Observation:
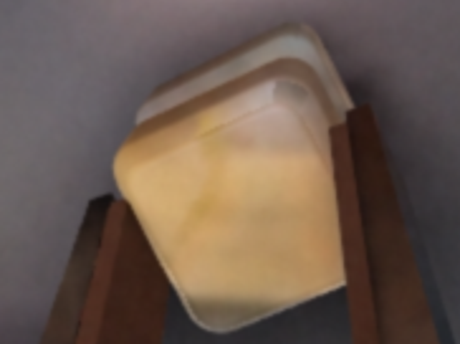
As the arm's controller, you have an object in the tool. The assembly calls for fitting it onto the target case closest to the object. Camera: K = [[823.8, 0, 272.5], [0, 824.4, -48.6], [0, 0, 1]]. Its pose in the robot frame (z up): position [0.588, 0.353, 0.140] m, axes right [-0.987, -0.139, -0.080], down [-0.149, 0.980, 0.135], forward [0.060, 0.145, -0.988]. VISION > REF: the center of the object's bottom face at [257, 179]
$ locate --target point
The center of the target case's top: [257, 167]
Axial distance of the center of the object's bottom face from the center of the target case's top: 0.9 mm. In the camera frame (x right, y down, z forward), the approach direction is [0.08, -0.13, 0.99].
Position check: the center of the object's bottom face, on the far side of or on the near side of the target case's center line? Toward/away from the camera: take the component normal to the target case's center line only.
Far side
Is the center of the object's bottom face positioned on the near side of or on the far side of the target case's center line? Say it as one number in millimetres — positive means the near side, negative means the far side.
-1.7
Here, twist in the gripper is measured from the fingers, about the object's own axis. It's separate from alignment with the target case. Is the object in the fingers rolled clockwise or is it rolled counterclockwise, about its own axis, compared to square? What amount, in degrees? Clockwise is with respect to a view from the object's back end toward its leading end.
Counterclockwise, 5°
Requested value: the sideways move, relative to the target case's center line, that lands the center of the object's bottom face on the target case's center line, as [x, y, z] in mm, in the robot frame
[0.3, -1.7, 0.0]
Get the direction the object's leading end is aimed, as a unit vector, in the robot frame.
[-0.01, -0.03, -1.00]
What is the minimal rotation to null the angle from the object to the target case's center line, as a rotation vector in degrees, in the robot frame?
[2, -1, 0]
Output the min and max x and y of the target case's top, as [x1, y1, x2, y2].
[133, 44, 384, 283]
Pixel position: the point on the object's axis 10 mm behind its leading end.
[250, 209]
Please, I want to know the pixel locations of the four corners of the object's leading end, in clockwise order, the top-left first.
[118, 131], [303, 43], [399, 228], [215, 306]
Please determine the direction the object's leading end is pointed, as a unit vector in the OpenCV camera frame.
[0.10, -0.16, 0.98]
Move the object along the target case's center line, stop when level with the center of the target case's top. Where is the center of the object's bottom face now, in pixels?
[258, 177]
